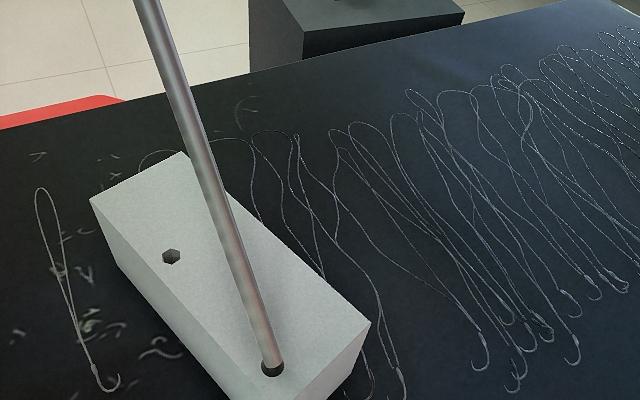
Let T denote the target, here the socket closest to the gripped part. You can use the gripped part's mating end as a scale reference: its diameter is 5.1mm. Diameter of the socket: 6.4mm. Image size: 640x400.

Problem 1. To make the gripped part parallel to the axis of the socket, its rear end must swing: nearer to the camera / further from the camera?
Nearer

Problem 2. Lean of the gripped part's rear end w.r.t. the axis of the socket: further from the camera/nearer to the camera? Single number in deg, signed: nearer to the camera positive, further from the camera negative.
-29

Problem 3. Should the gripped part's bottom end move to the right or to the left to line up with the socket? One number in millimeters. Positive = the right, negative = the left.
-0.3

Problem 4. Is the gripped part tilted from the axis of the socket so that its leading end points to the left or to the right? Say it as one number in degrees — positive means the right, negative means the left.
19

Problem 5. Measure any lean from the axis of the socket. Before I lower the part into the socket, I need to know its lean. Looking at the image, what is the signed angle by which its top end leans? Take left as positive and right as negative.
19°

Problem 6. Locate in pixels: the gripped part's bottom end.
(273, 361)

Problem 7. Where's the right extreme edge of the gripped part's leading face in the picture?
(282, 359)

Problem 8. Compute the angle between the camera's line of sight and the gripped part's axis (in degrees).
52°

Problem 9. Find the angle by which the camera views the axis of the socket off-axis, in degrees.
21°

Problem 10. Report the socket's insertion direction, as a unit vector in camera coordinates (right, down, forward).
[-0.10, 0.65, 0.75]

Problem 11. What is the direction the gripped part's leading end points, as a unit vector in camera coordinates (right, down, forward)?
[0.24, 0.90, 0.36]

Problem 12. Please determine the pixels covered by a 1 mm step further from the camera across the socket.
3.6

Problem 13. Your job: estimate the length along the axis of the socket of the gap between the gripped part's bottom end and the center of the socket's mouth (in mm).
2.0 mm

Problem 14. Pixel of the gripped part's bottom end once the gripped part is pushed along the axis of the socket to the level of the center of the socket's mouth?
(273, 364)

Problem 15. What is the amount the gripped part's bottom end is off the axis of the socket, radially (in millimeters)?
0.4 mm

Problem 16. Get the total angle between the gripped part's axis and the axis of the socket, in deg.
34°
